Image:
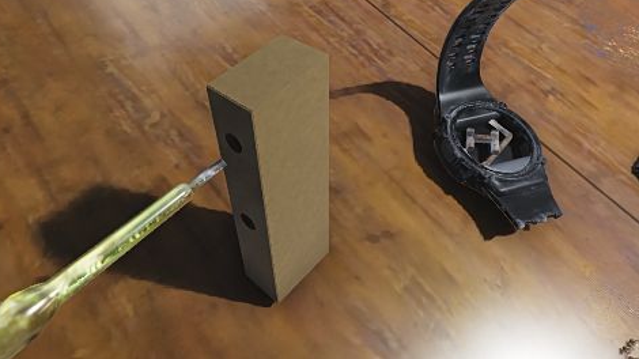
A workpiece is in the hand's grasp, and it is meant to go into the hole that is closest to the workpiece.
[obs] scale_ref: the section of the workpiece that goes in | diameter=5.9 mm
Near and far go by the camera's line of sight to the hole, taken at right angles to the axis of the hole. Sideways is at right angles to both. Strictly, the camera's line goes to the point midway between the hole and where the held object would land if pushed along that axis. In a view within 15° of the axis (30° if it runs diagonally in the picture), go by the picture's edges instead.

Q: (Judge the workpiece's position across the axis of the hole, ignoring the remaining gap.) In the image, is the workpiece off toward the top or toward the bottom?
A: Bottom

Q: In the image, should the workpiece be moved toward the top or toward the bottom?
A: Top

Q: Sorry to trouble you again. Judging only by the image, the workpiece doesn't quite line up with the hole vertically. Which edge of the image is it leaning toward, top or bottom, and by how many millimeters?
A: Bottom, 2.6 mm

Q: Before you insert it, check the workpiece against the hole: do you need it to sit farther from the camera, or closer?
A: Closer
